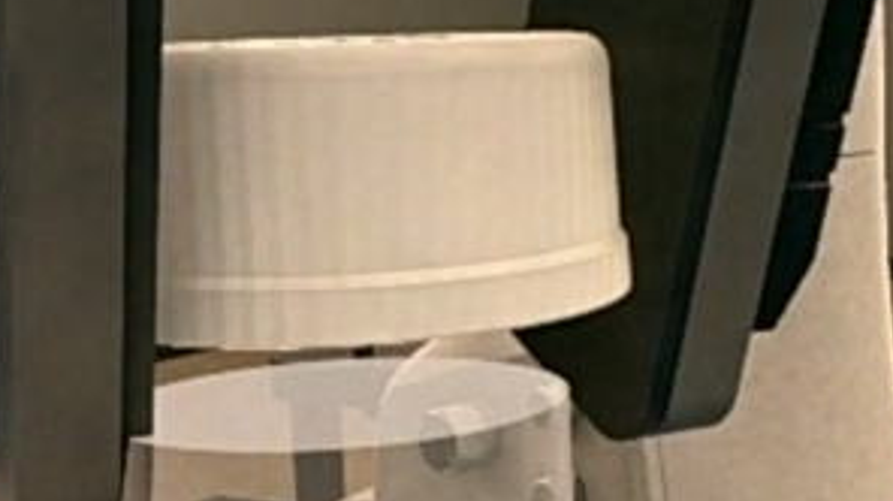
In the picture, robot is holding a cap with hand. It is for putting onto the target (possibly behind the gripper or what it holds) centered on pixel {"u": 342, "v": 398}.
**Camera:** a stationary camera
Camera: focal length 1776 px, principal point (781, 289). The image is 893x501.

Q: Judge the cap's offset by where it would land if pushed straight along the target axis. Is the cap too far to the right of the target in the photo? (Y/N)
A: Y
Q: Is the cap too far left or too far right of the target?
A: right
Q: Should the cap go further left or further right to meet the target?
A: left
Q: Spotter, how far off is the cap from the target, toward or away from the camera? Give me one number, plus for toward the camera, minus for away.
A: -6.3 mm
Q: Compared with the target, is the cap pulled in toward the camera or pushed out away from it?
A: Pushed out
